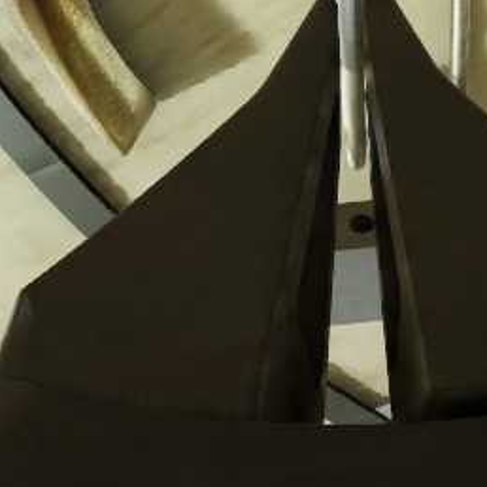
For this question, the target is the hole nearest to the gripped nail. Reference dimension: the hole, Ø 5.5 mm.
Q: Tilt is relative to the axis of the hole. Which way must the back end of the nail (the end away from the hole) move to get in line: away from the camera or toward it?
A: Away from the camera
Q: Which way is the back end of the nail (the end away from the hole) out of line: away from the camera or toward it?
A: Toward it
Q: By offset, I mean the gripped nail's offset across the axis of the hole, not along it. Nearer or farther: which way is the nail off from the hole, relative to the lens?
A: Farther
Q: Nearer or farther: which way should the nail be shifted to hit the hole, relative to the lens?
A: Nearer
